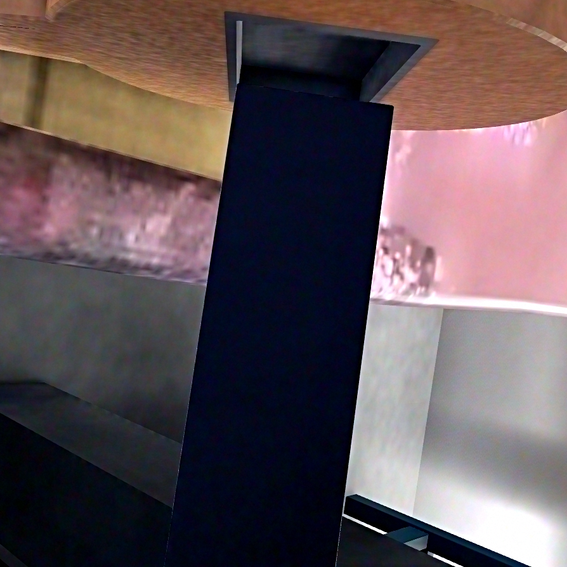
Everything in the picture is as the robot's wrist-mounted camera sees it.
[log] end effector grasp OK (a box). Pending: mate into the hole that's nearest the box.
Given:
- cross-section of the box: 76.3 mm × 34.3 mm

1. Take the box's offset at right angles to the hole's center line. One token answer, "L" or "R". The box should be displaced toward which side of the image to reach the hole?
R

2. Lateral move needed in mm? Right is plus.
0.8 mm

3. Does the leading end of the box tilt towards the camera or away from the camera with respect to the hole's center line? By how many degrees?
away, 7 degrees

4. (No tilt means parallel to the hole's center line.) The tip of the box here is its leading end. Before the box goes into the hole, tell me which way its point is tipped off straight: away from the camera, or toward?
Away

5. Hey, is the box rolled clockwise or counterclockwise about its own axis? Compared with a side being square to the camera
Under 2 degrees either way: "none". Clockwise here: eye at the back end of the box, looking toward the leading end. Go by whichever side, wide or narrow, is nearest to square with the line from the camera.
clockwise

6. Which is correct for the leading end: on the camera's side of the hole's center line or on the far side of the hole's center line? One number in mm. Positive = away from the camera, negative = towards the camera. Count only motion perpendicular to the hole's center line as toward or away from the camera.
6.1
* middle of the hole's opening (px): (309, 77)
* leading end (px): (297, 141)
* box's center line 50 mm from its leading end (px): (271, 326)
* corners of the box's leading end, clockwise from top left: (237, 81), (395, 104), (338, 181), (232, 165)
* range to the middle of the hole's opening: 19.5 cm
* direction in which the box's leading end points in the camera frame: [0.15, -0.98, 0.10]
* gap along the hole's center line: 15.6 mm
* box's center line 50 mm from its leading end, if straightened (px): (272, 325)
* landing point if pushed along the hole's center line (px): (305, 83)
